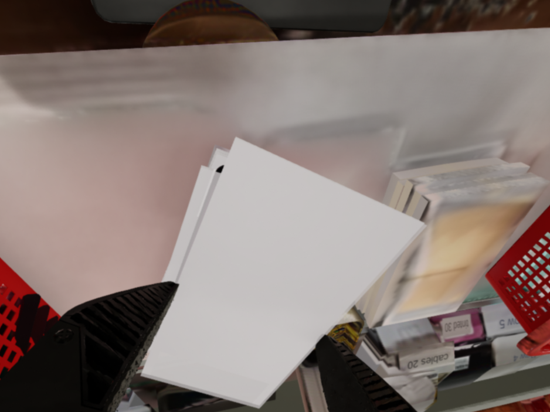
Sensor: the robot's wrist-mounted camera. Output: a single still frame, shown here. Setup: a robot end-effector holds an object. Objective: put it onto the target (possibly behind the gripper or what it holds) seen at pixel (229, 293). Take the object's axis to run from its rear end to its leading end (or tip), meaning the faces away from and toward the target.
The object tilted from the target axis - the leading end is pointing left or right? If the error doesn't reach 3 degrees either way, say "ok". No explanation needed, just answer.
right
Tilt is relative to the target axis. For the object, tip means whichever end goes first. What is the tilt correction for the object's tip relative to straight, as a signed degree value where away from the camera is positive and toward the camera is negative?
-9.4°
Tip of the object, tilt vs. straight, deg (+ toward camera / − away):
-9.4°
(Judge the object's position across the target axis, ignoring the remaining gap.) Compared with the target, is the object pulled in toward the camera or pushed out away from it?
Pulled in
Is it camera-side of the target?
Yes.
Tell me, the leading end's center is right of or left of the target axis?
right
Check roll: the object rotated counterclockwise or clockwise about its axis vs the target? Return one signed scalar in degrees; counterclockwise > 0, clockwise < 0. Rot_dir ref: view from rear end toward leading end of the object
-1.0
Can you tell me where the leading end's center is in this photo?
(251, 314)
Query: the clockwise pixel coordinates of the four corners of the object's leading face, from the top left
(235, 136), (424, 222), (259, 405), (141, 372)
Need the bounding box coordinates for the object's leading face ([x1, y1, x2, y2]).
[141, 136, 424, 405]
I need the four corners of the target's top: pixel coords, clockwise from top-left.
(200, 166), (353, 211), (243, 354), (139, 352)
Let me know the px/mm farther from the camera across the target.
0.9
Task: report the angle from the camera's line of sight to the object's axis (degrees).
52.0 degrees
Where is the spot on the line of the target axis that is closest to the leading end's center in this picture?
(231, 334)
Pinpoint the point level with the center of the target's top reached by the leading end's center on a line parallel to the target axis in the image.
(246, 273)
